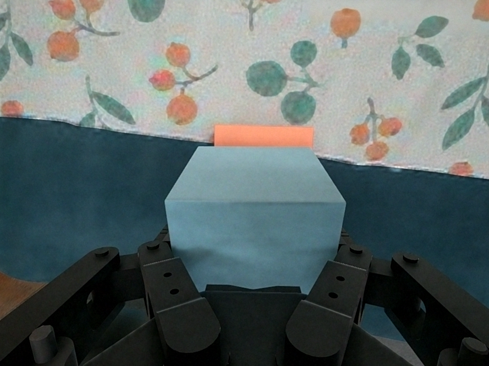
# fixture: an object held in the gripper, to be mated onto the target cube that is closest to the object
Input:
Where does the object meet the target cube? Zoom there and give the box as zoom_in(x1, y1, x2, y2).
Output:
zoom_in(140, 80, 390, 330)
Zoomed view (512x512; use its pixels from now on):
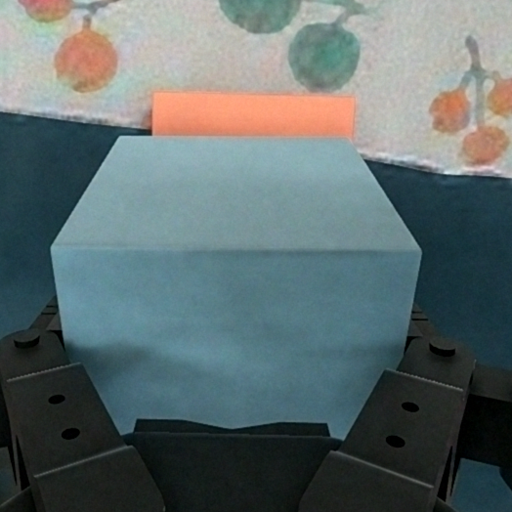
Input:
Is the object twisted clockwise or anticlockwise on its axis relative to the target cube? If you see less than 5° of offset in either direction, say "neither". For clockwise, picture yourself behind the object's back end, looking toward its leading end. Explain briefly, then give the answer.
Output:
Across its leading end, its midline runs from (127, 236) to (338, 239)
Matched to the target cube, that would run from (126, 234) to (338, 241)
So it's rolled about 1° anticlockwise
Answer: neither
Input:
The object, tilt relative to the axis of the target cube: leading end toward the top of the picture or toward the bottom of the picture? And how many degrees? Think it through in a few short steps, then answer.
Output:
Leading end at (232, 238)
50 mm back along its center line: (231, 334)
If it were straight, that would be at (229, 288)
The difference has a component of 48.5 px toward the bottom of the picture
At about 3.9 px/mm, that's 48.5 / 3.9 = 12.4 mm
Its back end leans asin(12.4 / 50) = 14° that way, so its leading end points toward the top of the picture
Answer: up, 14°
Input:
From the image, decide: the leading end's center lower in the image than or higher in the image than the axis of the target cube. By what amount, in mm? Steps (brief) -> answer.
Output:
Leading end at (232, 238), target cube at (249, 193)
Gap along the axis ≈ 16.2 mm
Pushed straight on, it lands at (232, 227)
Its miss has a component of 33.4 px toward the bottom of the picture
Scale that way ≈ 2.77 px/mm
Offset = 33.4 / 2.77 = 12.1 mm
Answer: lower, 12.1 mm
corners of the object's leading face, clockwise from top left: (118, 134), (349, 136), (329, 326), (133, 323)
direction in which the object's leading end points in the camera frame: [0.03, -0.43, 0.90]
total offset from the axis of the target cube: 13.5 mm
